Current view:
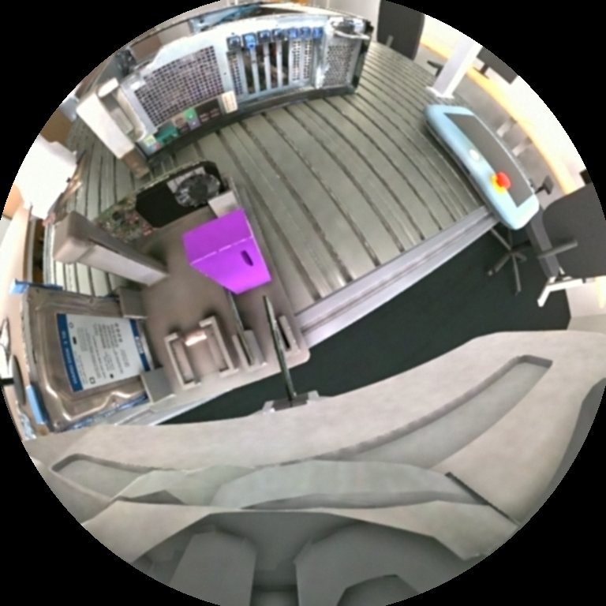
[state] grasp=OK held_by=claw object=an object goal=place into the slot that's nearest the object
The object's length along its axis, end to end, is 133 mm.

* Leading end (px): (267, 300)
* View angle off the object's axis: 79°
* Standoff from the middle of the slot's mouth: 30.7 mm
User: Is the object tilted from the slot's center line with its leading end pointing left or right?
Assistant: Right
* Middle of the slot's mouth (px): (247, 259)
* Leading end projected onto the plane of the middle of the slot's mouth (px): (250, 256)
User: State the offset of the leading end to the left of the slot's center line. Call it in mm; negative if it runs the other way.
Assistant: -2.9
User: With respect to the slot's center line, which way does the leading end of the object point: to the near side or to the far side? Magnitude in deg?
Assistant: Far side, 2°
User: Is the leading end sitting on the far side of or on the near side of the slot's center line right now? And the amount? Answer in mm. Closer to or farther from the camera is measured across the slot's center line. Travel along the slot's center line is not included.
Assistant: Near side, 3.1 mm
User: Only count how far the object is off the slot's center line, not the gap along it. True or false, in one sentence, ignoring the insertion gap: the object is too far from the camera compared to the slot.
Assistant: False, it is not too far from the camera.
